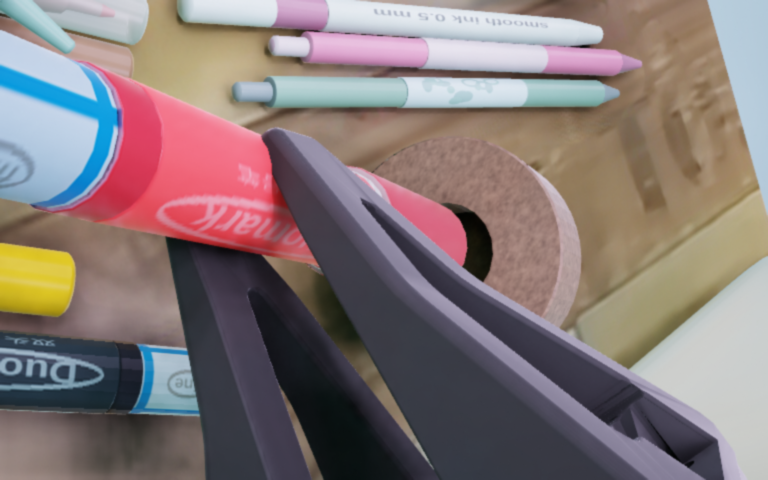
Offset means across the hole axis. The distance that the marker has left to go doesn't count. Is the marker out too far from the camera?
No
